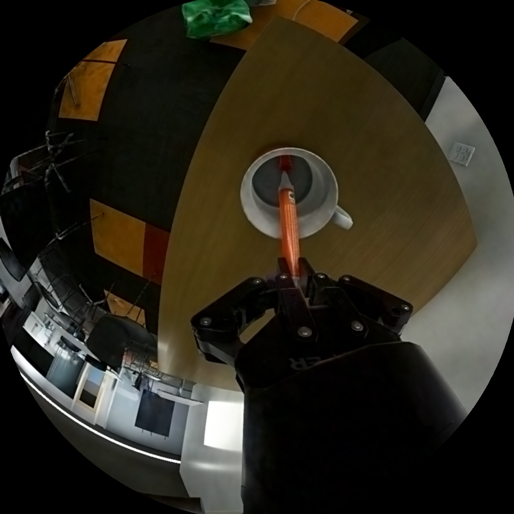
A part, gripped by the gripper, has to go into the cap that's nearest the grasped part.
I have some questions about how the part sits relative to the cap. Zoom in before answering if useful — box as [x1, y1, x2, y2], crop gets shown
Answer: [230, 130, 330, 230]
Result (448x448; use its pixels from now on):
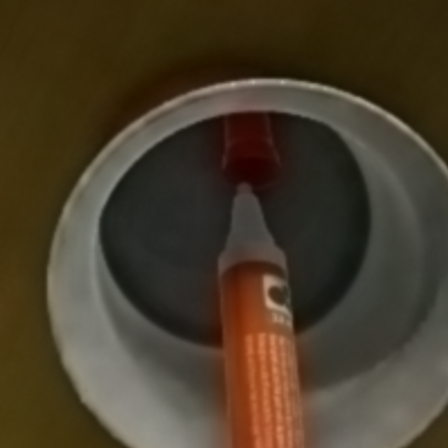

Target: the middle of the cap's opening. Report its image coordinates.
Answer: x=252, y=172

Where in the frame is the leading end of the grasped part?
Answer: x=244, y=185

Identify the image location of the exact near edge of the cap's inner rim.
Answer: x=250, y=156

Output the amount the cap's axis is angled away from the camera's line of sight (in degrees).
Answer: 50 deg

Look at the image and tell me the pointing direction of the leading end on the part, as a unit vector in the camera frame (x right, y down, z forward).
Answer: [0.00, -0.97, 0.24]

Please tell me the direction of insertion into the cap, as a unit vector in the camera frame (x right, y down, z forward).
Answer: [0.01, -0.97, 0.22]

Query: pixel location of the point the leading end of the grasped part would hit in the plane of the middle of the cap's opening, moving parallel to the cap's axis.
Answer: x=242, y=168

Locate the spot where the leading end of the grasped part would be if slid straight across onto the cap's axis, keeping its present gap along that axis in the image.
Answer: x=254, y=189

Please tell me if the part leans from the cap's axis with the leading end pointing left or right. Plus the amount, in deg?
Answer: left, 1 deg

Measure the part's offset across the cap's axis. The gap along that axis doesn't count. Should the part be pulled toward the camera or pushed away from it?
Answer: pushed

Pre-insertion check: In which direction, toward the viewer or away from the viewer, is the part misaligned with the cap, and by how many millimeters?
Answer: Toward the viewer, 2.0 mm

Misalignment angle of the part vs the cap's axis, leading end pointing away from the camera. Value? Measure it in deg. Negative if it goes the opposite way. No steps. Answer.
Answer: 1

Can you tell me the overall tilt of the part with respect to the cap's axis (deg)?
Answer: 1 deg
